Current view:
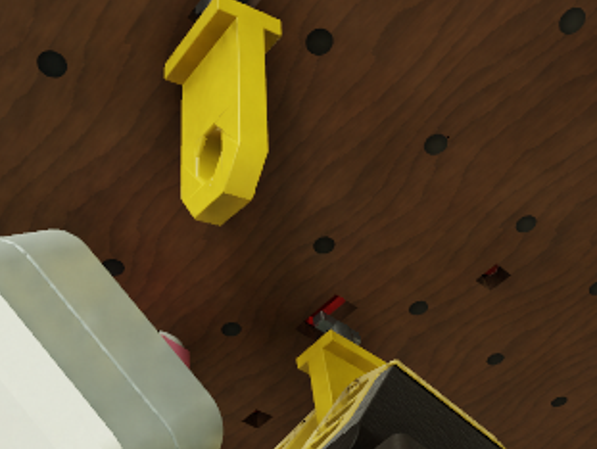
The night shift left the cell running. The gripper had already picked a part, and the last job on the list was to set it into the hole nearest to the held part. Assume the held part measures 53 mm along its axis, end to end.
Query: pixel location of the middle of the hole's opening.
(325, 318)
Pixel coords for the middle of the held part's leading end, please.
(336, 325)
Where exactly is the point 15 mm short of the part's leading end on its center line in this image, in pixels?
(344, 362)
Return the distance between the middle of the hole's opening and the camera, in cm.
21.4 cm
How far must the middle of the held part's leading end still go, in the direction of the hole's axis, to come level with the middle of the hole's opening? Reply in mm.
4.0 mm
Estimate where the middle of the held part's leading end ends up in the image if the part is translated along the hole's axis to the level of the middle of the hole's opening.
(334, 316)
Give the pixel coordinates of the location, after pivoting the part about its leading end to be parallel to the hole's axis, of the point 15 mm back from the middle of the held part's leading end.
(344, 363)
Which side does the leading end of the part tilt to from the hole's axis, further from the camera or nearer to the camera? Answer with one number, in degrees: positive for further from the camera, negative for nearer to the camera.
3
